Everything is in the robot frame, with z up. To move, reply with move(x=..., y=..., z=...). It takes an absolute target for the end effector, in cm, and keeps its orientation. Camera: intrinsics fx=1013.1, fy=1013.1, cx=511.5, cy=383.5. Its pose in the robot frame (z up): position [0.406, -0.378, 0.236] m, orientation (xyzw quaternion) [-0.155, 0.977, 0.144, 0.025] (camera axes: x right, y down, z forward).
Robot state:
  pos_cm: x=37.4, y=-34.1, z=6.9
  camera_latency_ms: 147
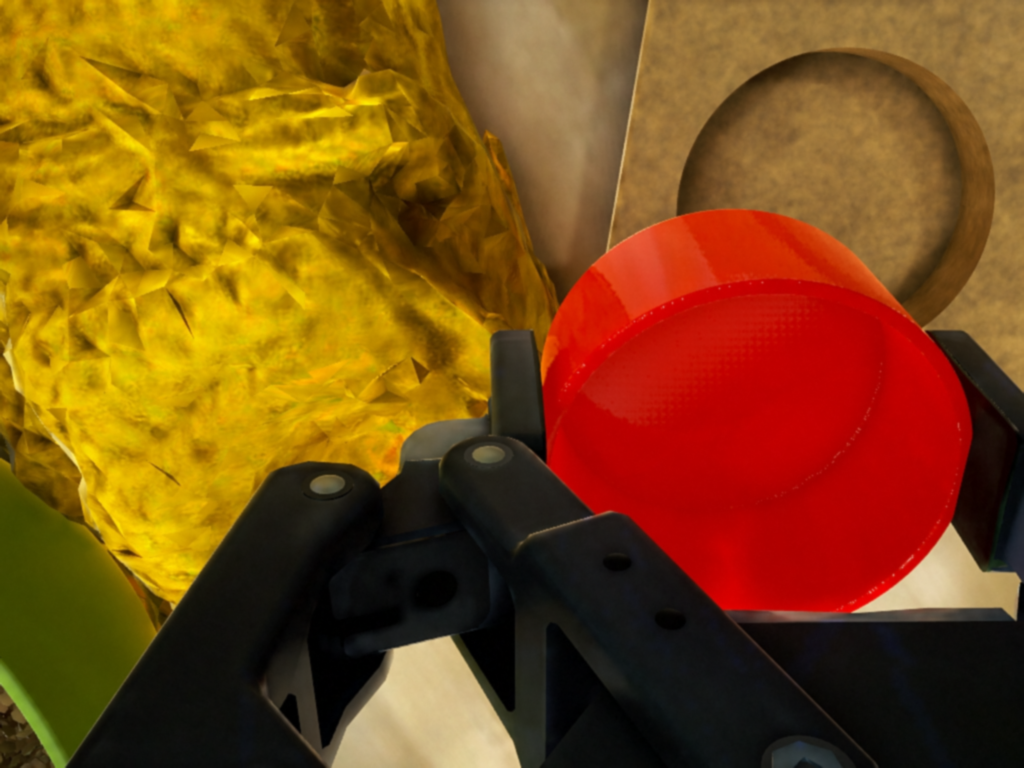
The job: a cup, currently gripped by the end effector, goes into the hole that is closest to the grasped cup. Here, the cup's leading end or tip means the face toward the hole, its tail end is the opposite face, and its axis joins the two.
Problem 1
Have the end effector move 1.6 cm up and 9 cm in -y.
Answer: move(x=37.4, y=-43.1, z=8.5)
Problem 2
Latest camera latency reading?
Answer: 147 ms
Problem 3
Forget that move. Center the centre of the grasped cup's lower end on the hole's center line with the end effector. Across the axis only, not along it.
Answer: move(x=35.6, y=-37.1, z=6.9)
